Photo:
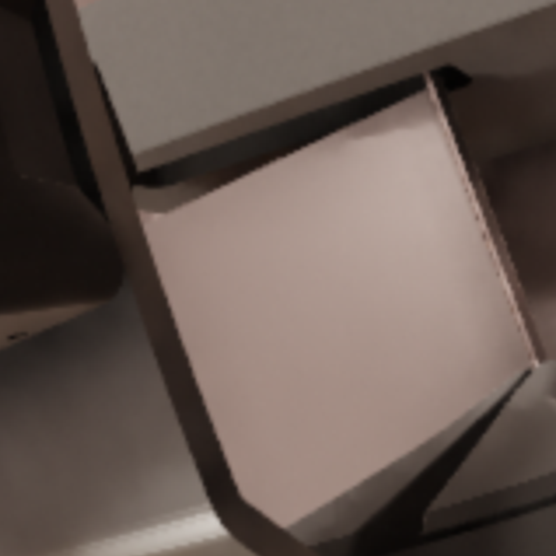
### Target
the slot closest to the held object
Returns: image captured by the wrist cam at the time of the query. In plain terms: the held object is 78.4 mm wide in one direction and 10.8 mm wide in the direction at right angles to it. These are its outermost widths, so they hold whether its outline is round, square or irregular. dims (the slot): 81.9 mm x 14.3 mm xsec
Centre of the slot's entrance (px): (284, 134)
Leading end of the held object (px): (262, 160)
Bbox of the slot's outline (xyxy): [114, 63, 480, 189]
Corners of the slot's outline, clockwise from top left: (114, 181), (449, 63), (480, 81), (157, 189)
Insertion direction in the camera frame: [-0.18, -0.94, 0.29]
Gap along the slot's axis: 6 mm
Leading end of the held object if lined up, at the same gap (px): (288, 162)
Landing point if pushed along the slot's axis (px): (258, 131)
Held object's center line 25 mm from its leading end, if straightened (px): (281, 285)
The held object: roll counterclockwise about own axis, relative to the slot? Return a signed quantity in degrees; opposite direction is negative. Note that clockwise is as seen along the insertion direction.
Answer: -4
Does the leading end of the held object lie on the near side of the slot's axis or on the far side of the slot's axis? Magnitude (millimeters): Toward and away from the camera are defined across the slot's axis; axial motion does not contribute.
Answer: Can't tell exactly from this view: somewhere between 10 mm to the near side and 1 mm to the far side. I'd look again from closer, or from another side.
